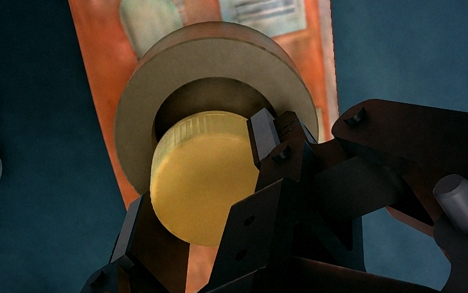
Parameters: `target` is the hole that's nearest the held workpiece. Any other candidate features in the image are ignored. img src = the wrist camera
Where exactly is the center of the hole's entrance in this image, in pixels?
(216, 139)
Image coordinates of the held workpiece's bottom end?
(214, 167)
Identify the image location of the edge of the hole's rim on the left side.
(151, 138)
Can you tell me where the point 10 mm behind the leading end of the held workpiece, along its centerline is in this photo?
(215, 182)
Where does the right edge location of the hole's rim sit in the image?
(281, 140)
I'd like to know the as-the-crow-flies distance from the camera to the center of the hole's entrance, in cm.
17.7 cm
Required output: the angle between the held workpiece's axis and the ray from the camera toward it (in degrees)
27
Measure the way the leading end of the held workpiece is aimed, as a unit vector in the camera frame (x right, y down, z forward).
[-0.09, -0.42, 0.90]
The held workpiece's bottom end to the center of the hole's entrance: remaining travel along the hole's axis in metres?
0.003 m
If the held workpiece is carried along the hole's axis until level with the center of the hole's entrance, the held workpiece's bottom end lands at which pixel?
(214, 163)
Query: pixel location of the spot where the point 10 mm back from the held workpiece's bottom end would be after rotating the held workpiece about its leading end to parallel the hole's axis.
(213, 181)
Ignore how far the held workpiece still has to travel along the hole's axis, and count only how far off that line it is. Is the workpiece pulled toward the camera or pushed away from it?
pushed
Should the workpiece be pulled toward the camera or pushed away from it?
pulled
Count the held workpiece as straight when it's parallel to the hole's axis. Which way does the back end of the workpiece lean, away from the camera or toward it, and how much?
Away from the camera, 2 degrees.
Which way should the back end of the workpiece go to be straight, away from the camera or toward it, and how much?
Toward the camera, 2 degrees.
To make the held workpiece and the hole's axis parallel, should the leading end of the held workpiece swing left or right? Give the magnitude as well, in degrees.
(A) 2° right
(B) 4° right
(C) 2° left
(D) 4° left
B
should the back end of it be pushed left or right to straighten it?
left
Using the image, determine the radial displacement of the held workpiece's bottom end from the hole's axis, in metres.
0.009
